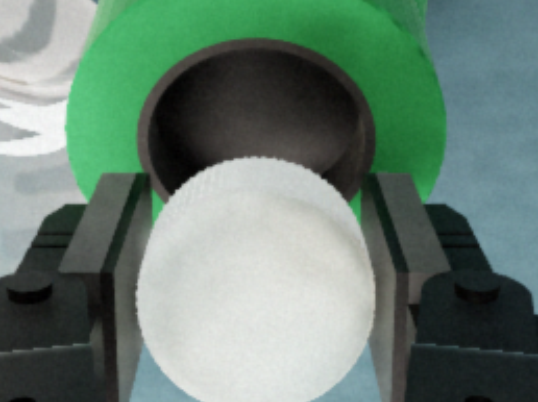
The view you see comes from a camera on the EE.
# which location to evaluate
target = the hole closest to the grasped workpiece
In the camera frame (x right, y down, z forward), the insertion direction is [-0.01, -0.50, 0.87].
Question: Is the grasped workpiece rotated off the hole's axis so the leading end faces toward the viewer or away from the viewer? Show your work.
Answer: If it were straight, the grasped workpiece would be seen about 39° from end-on
It's seen about 18° from end-on
Its rear end leans 39 - 18 = 21° toward the viewer, so its leading end points away from the viewer
Final answer: Away

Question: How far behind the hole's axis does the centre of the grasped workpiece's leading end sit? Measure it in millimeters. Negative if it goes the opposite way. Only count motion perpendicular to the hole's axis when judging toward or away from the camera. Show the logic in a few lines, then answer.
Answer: Leading end at [256, 263], hole at [256, 144]
Gap along the axis ≈ 18.2 mm
Pushed straight in, it lands at [257, 192]
Its miss has a component of 47.8 px away from the viewer
Scale that way ≈ 5.1 px/mm
Offset = 47.8 / 5.1 = 9.4 mm
Final answer: 9.4
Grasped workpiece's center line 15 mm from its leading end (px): [256, 297]
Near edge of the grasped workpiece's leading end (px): [258, 155]
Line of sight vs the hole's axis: 33°
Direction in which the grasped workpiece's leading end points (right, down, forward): [-0.02, -0.15, 0.99]
